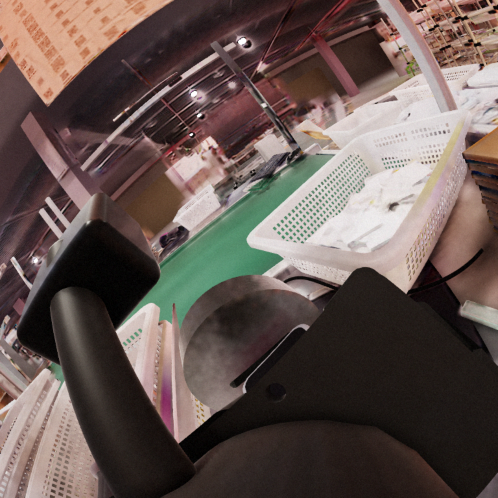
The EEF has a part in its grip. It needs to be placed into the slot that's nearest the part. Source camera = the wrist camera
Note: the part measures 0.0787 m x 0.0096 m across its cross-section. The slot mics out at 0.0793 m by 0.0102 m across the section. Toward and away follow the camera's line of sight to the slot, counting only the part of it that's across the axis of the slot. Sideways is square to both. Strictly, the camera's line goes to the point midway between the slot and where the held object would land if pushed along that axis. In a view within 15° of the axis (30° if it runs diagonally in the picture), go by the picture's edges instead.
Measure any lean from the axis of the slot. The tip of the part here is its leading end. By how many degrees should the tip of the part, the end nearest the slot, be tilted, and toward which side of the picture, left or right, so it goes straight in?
2.3° to the left

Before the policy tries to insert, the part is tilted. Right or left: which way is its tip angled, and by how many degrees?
Right, 2.3 degrees

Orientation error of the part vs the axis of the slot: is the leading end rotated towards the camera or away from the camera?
Away

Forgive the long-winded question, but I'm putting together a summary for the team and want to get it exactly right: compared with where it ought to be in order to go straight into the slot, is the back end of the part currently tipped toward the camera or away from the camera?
Toward

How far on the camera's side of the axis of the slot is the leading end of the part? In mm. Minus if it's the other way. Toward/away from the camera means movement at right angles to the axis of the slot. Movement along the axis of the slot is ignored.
15

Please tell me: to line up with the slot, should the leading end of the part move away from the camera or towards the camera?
Away

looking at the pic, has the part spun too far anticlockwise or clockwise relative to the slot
anticlockwise

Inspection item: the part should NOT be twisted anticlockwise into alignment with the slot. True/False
True
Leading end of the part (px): [273, 355]
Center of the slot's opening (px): [261, 361]
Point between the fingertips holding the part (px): [310, 411]
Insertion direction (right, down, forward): [-0.33, -0.19, 0.92]
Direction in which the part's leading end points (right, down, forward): [-0.20, -0.04, 0.98]
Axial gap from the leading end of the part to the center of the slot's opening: 18 mm
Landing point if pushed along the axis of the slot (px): [265, 345]
